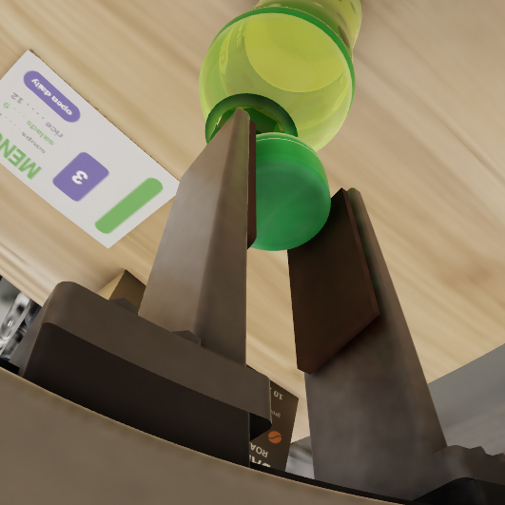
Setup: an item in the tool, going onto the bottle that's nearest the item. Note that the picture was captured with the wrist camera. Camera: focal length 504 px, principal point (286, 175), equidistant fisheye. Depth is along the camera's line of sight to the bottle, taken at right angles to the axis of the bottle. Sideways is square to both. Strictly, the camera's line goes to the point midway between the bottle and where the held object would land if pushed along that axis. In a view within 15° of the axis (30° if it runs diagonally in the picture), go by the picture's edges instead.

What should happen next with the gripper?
Swing the item's tail end 12° left and 5° away from the camera, pivoting on its leading end. Shift the item 11.0 mm left and 7.9 mm away from the camera. Then guide it straight on.
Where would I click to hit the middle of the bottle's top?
(240, 157)
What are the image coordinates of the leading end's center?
(272, 178)
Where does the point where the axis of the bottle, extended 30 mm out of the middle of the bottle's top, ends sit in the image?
(214, 213)
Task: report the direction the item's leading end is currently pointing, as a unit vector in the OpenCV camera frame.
[-0.06, -0.53, 0.85]
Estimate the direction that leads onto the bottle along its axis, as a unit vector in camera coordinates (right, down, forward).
[0.16, -0.53, 0.83]
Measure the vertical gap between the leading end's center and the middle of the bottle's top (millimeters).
15.8
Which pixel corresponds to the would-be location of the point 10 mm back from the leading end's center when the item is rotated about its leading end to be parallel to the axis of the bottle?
(265, 198)
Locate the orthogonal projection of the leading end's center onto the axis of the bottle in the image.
(227, 184)
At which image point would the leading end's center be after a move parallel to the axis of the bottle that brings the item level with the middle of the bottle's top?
(282, 151)
